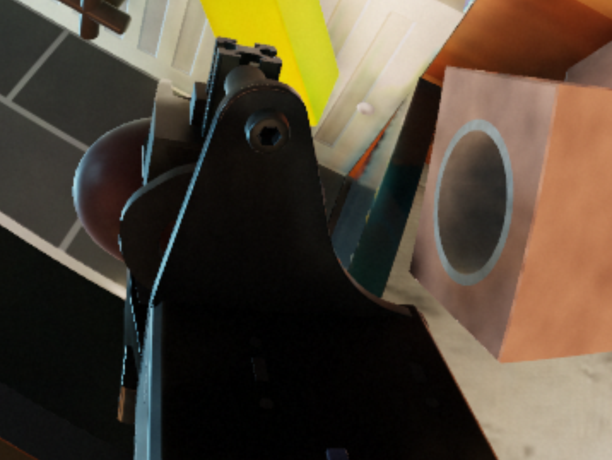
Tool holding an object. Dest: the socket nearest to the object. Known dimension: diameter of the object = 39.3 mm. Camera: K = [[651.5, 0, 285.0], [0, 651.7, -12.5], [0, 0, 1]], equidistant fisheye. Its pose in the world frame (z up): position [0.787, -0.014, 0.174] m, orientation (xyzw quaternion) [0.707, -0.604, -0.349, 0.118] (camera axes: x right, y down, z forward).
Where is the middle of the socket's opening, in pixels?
x=469, y=202
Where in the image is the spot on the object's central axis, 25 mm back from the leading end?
x=224, y=197
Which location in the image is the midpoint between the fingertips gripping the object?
x=195, y=185
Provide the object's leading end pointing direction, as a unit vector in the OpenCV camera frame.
[0.98, 0.09, 0.18]
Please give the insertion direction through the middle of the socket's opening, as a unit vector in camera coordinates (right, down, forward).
[0.97, 0.16, 0.17]
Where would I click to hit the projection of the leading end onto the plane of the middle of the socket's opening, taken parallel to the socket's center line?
x=473, y=210
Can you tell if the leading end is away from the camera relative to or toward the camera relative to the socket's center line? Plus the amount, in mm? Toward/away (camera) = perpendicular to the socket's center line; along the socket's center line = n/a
3.1 mm toward
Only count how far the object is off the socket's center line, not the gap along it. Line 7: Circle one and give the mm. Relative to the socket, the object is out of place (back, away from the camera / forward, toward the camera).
Forward, toward the camera, 3.1 mm
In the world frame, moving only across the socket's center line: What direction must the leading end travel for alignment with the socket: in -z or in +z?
-z
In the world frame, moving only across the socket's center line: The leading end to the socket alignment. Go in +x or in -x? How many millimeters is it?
1.3 mm -x
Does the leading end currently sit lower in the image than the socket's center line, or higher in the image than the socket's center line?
lower
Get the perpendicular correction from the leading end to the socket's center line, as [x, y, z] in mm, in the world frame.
[-1.3, 1.6, -3.2]
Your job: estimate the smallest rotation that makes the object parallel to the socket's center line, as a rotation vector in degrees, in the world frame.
[-3, 2, -2]
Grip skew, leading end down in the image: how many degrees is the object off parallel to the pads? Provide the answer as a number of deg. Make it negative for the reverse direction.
-5
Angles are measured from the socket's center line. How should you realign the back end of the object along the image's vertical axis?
Tilt it up
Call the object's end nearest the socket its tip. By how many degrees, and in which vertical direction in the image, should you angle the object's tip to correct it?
4° down
